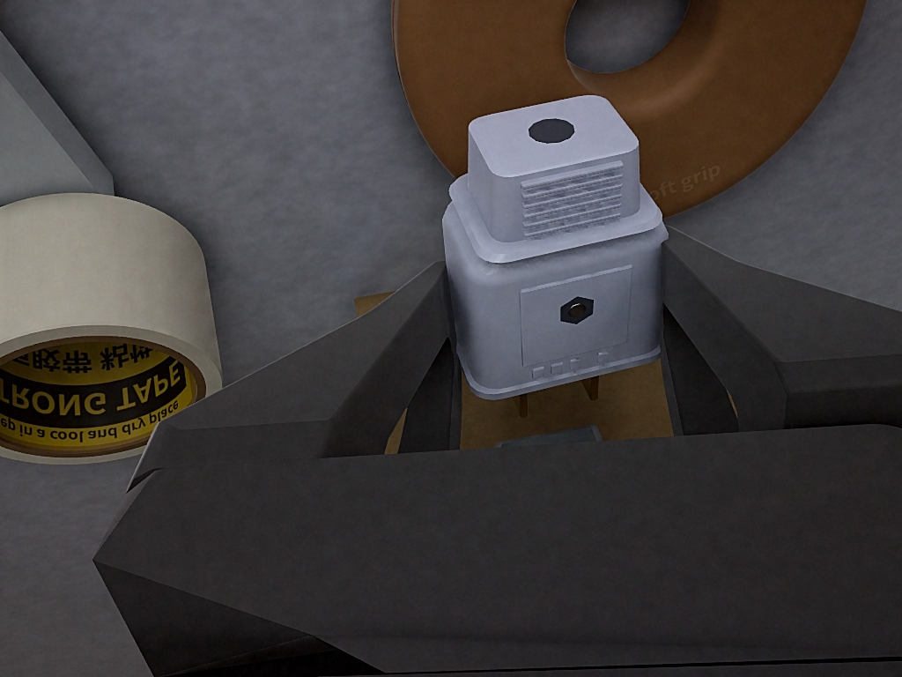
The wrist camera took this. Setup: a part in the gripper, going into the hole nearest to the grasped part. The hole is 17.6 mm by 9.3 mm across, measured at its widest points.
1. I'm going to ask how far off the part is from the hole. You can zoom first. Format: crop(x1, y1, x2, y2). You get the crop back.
crop(270, 80, 760, 570)
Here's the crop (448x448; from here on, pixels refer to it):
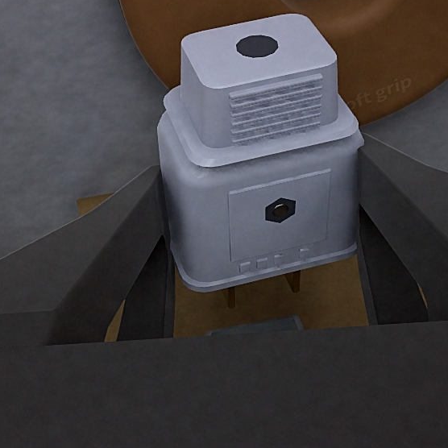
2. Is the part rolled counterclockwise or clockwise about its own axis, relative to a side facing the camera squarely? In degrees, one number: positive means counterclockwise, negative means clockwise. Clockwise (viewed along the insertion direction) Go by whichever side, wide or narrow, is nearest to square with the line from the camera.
18
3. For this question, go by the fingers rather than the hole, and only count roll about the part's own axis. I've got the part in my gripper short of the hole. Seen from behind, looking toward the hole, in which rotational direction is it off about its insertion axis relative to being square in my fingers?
Counter-clockwise
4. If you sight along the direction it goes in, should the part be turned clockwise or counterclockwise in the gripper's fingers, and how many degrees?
Clockwise, 16 degrees
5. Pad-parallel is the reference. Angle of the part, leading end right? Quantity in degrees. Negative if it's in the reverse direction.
-4
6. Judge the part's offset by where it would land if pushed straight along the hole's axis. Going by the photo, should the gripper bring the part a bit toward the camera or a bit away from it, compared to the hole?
A bit toward the camera, 3 mm.
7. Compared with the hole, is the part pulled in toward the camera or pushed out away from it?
Pushed out
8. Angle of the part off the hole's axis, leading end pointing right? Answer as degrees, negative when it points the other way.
1
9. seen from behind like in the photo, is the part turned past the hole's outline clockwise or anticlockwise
anticlockwise
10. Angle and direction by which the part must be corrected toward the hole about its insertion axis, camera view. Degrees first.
4° clockwise
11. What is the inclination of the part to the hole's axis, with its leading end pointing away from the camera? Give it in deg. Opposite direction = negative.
1
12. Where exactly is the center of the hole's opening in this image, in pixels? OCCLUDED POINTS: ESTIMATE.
(258, 341)
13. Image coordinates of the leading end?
(259, 290)
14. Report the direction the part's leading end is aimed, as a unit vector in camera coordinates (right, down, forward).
[0.08, 0.72, 0.68]
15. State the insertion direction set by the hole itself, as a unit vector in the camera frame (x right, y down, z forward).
[0.07, 0.74, 0.67]
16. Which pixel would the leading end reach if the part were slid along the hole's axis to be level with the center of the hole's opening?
(259, 329)
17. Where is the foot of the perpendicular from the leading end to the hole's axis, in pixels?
(258, 301)
